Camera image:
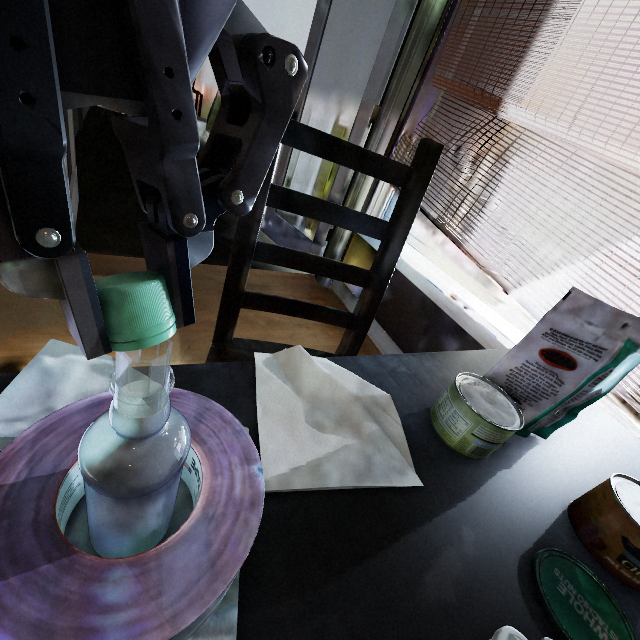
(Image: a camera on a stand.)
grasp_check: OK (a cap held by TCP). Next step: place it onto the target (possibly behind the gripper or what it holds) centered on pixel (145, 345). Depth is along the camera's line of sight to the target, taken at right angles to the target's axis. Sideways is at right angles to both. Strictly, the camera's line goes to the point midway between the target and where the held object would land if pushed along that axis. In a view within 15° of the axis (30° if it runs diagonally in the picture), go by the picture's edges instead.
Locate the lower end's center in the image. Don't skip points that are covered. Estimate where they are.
[141, 336]
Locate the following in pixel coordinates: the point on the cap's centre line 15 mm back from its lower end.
[131, 299]
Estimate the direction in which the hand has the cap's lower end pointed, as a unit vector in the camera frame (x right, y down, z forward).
[0.04, 0.92, 0.39]
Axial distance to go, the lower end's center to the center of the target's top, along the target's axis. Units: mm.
7.8 mm
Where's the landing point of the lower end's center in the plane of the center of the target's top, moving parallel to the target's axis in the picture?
[140, 351]
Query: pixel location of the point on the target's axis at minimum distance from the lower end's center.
[146, 330]
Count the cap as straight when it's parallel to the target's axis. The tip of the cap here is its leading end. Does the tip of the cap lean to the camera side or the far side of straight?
It leans to the camera side, by 19°.
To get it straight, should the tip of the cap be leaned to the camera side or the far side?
Lean it 19° to the far side.
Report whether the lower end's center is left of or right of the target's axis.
left
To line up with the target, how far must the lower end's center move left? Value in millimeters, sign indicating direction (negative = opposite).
-1.6
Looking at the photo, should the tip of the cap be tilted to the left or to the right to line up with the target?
To the left.
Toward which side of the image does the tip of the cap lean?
Right
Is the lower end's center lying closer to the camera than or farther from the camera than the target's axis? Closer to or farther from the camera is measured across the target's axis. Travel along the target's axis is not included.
closer
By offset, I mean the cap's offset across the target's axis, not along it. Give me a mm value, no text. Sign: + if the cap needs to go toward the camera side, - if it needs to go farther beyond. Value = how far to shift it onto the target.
-3.5
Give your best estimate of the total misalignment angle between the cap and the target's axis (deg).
25
